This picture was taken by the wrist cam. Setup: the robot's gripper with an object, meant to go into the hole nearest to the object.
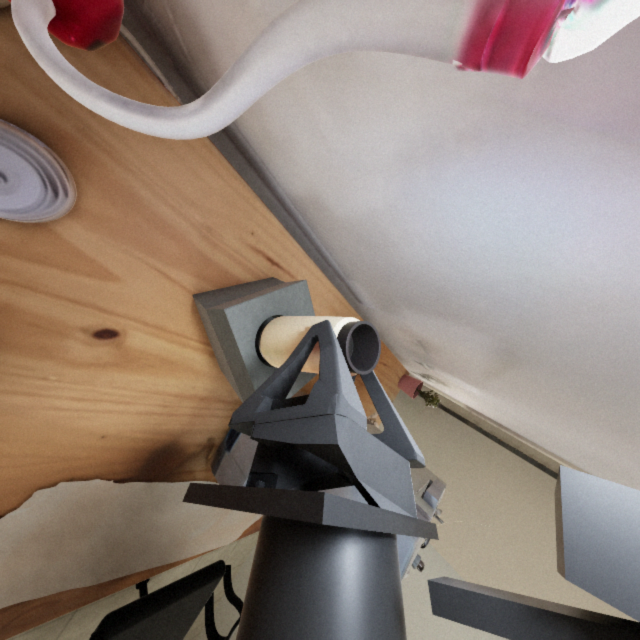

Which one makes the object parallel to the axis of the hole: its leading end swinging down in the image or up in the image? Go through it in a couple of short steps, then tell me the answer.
Leading end at (282, 341)
50 mm back along its center line: (308, 343)
If it were straight, that would be at (316, 347)
The difference has a component of 2.3 px up in the image
At about 1.11 px/mm, that's 2.3 / 1.11 = 2.1 mm
Its tail end leans asin(2.1 / 50) = 2° that way, so its leading end points down in the image
Answer: Up
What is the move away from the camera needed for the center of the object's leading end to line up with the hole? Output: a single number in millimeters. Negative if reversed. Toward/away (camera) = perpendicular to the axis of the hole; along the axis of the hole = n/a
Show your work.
Leading end at (282, 341), hole at (278, 341)
Gap along the axis ≈ 8.5 mm
Pushed straight in, it lands at (277, 341)
Its miss has a component of 1.0 px toward the camera
Scale that way ≈ 0.72 px/mm
Offset = 1.0 / 0.72 = 1.4 mm
Answer: 1.4
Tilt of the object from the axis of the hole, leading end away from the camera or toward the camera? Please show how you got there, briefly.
If it were straight, the object would be seen about 39° from end-on
It's seen about 28° from end-on
Its tail end leans 39 - 28 = 11° toward the camera, so its leading end points away from the camera
Answer: Away
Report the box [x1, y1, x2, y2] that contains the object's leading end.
[258, 317, 302, 366]
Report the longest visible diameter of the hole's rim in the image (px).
53 px
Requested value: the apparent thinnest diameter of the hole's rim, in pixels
42 px
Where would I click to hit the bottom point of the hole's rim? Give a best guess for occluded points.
(273, 367)
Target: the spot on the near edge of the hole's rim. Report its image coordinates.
(255, 337)
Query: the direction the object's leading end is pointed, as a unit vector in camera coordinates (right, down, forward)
[-0.62, 0.05, 0.78]
